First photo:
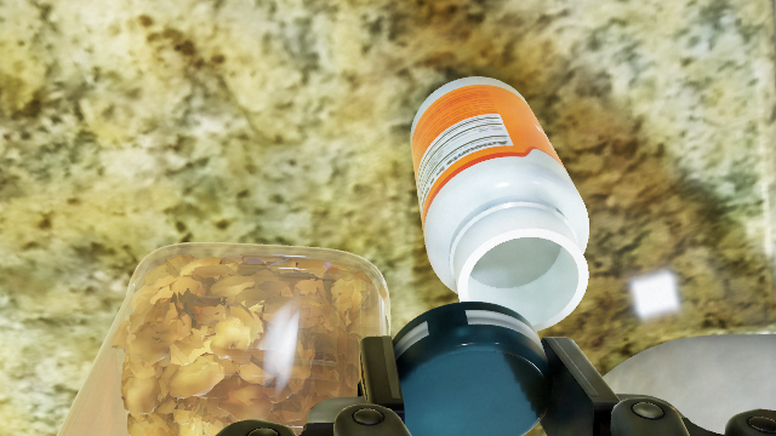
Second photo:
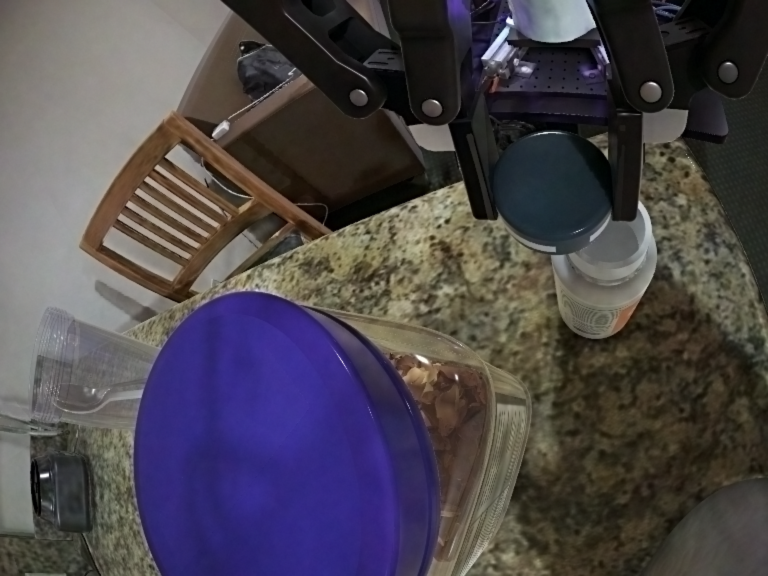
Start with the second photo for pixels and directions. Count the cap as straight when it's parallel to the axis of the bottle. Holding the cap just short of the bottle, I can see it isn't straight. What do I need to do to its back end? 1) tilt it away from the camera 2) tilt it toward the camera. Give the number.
1
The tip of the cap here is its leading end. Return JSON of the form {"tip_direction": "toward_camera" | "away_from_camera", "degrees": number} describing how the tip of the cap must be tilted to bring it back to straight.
{"tip_direction": "toward_camera", "degrees": 4}
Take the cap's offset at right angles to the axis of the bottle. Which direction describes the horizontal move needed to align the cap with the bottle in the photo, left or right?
Right
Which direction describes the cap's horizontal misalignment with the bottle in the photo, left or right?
Left
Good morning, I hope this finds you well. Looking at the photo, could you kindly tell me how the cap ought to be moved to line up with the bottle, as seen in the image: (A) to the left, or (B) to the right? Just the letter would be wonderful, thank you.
B
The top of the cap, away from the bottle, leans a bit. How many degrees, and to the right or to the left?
2° to the right
